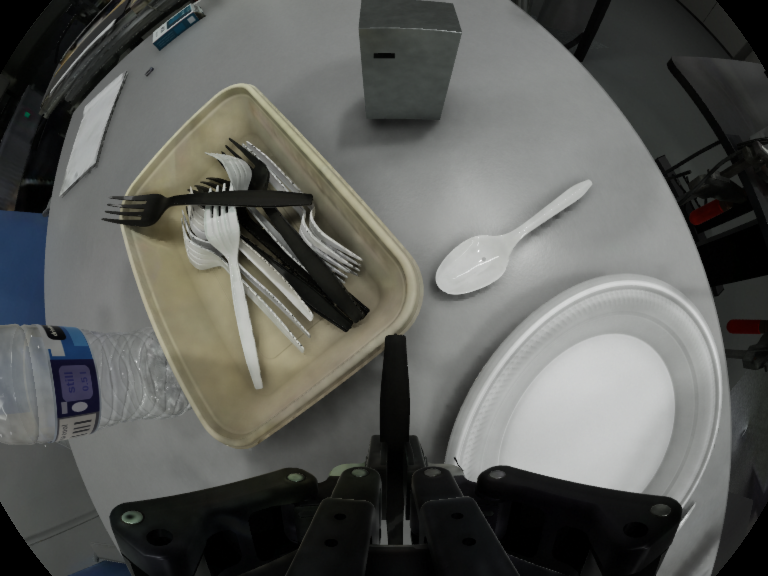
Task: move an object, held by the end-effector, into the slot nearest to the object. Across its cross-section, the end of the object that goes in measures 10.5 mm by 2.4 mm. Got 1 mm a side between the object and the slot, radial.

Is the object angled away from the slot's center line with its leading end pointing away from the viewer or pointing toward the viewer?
toward
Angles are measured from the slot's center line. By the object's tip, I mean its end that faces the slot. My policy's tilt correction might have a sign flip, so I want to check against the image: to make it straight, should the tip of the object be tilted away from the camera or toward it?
The tip should be tilted away from the camera.
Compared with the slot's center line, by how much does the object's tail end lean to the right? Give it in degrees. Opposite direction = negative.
1
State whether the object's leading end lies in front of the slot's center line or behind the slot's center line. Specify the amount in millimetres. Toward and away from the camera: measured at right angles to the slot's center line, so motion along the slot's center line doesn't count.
3 mm in front
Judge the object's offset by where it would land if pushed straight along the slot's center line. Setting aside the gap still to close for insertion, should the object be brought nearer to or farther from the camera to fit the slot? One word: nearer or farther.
farther
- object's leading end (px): (395, 333)
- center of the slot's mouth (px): (384, 55)
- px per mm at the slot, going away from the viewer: 1.2
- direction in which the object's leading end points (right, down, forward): [-0.02, -1.00, 0.08]
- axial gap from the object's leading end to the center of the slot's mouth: 151 mm
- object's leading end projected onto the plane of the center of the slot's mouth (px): (391, 52)
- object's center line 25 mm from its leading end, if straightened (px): (395, 397)
